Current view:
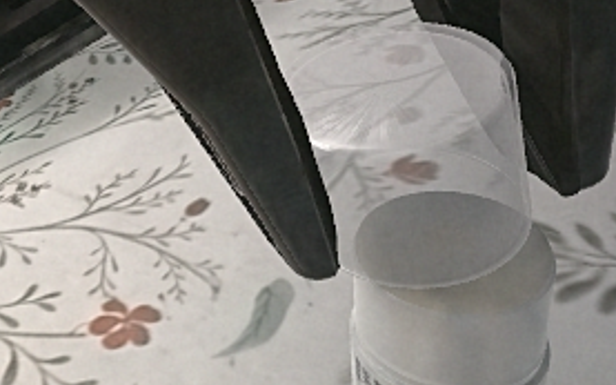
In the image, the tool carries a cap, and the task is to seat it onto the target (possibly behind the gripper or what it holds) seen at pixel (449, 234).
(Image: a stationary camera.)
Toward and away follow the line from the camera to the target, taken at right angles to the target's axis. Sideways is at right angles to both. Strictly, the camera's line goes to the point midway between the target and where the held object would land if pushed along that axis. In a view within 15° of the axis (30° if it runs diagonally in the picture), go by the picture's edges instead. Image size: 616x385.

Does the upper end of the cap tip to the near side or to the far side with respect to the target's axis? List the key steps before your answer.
If it were straight, the cap would be seen about 44° from end-on
It's seen about 40° from end-on
Its upper end leans 44 - 40 = 4° to the near side, so its leading end points to the far side
=> near side
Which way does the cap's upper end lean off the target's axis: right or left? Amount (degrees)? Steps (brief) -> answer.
Leading end at (408,213)
20 mm back along its center line: (387,114)
If it were straight, that would be at (410,105)
The difference has a component of 21.9 px left
At about 9.64 px/mm, that's 21.9 / 9.64 = 2.3 mm
Its upper end leans asin(2.3 / 20) = 7° that way, so its leading end points right
=> 7° left
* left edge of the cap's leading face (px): (303,211)
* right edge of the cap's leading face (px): (532,215)
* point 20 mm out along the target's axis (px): (454,131)
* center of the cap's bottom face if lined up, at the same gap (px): (450,202)
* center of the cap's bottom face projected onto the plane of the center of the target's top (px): (408,244)
